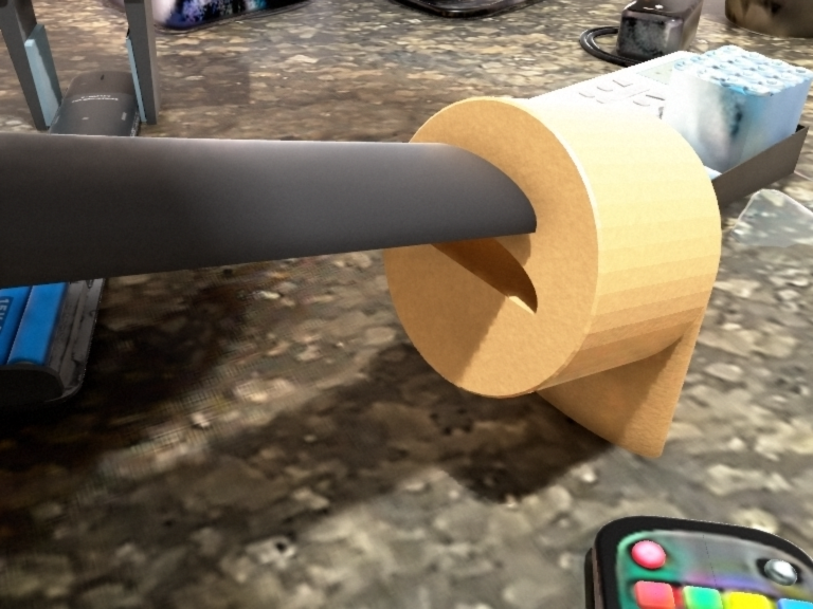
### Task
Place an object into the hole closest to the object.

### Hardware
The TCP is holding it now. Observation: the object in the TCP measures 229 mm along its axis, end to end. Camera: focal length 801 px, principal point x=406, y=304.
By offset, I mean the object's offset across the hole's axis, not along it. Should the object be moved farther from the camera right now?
Yes
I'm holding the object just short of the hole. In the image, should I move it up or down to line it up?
down
